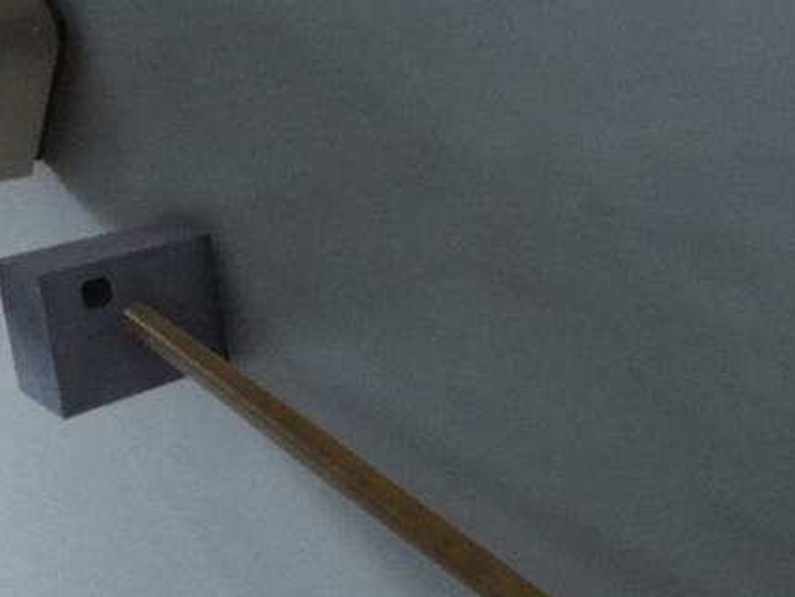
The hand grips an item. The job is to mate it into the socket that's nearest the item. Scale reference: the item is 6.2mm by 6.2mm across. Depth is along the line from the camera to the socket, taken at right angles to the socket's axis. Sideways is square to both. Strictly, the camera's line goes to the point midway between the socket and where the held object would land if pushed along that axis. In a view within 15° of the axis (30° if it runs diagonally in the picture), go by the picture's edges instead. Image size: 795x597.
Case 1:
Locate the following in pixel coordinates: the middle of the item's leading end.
(134, 315)

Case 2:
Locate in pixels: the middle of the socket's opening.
(96, 293)

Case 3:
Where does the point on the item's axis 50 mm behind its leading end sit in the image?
(216, 376)

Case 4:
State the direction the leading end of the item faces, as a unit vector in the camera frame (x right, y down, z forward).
[-0.56, -0.18, 0.81]

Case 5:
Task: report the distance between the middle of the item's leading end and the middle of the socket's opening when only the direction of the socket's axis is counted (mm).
12.5 mm

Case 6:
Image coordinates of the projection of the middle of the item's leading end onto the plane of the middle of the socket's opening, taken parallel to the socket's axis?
(114, 308)

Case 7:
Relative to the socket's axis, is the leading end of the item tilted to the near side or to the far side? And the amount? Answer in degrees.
far side, 2°

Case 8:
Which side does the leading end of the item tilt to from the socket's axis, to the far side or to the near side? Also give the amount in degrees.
far side, 2°

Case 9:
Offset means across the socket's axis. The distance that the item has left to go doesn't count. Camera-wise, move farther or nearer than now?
Nearer

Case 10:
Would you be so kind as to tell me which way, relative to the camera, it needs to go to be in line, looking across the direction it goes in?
Toward the camera

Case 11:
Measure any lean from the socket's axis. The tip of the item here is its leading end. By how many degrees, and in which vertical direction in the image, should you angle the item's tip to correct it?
7° down
